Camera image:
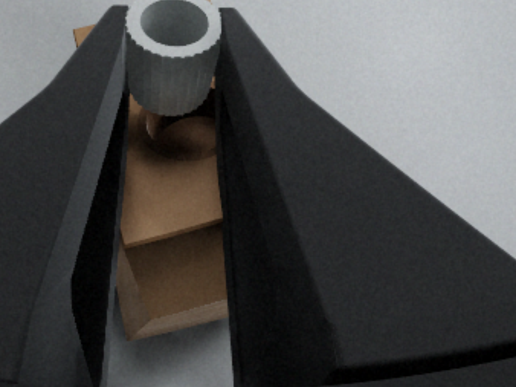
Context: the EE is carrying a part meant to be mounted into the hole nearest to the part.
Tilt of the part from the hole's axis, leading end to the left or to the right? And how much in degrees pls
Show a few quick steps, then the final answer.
Leading end at (168, 87)
10 mm back along its center line: (172, 48)
If it were straight, that would be at (161, 47)
The difference has a component of 10.3 px to the right
At about 6.04 px/mm, that's 10.3 / 6.04 = 1.7 mm
Its back end leans asin(1.7 / 10) = 10° that way, so its leading end points to the left
Final answer: left, 10°

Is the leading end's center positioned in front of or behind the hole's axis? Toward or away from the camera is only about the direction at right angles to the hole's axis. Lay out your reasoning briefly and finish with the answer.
Leading end at (168, 87), hole at (190, 118)
Gap along the axis ≈ 8.5 mm
Pushed straight in, it lands at (174, 117)
Its miss has a component of 3.1 px away from the viewer
Scale that way ≈ 4.14 px/mm
Offset = 3.1 / 4.14 = 0.7 mm
Final answer: behind
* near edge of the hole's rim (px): (197, 153)
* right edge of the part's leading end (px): (208, 85)
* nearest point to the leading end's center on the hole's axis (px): (186, 87)
